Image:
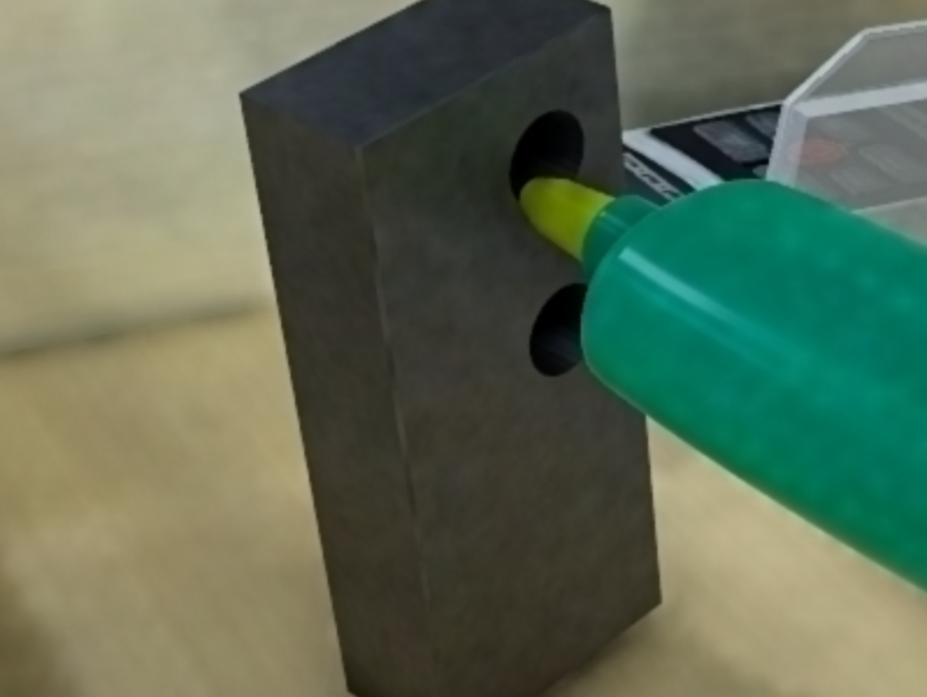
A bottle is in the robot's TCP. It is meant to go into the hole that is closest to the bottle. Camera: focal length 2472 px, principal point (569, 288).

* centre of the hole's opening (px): (547, 159)
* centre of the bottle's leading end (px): (531, 194)
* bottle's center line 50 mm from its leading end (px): (791, 334)
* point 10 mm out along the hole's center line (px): (597, 181)
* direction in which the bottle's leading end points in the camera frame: [-0.69, -0.39, 0.62]
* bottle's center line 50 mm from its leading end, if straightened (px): (799, 315)
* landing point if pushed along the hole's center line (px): (521, 189)
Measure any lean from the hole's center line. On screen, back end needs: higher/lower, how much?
Higher, 3°
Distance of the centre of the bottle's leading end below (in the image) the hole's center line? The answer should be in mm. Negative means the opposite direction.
+5
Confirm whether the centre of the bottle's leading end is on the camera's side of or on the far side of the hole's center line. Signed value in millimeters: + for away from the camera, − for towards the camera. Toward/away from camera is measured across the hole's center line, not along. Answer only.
-2
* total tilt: 3 degrees
